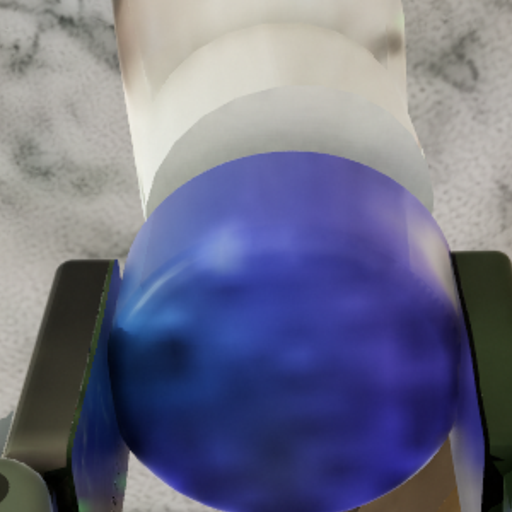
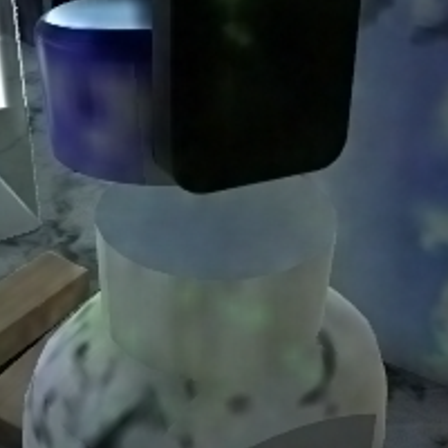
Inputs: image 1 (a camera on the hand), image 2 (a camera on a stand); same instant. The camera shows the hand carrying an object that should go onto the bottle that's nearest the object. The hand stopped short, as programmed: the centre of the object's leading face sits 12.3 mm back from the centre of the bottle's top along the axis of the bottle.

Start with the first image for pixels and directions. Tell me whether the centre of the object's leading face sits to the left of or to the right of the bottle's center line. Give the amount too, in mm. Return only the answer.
2.2 mm left
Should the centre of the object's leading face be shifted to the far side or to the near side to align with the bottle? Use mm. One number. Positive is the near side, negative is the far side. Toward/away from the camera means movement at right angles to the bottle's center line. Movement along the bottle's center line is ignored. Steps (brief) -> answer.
The first image: leading end at (289, 299), bottle at (289, 220)
The second image: leading end at (192, 132), bottle at (214, 209)
Let g be the gap along the axis, d the offset away from the first image's camera, and s the offset to the right in the first image
s ≈ -2.2 mm
In the first image it looks 8.8 mm out along the axis: 0.53 g + 0.85 d + 0.01 s = 8.8
In the second image it looks 10.6 mm out along the axis: 0.86 g - 0.32 d - 0.41 s = 10.6
Solving: g = 12.3 mm, d = 2.7 mm
So: 2.7
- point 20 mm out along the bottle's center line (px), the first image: (313, 314)
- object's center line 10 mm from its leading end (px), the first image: (289, 351)
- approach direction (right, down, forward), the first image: [-0.15, -0.57, 0.81]
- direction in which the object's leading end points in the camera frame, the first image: [-0.02, -0.59, 0.81]
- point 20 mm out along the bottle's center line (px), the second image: (219, 80)
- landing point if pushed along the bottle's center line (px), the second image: (191, 207)
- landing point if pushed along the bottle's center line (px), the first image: (276, 242)
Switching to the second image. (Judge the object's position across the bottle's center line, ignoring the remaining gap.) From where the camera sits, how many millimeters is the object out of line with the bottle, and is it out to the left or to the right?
3.5 mm, to the left
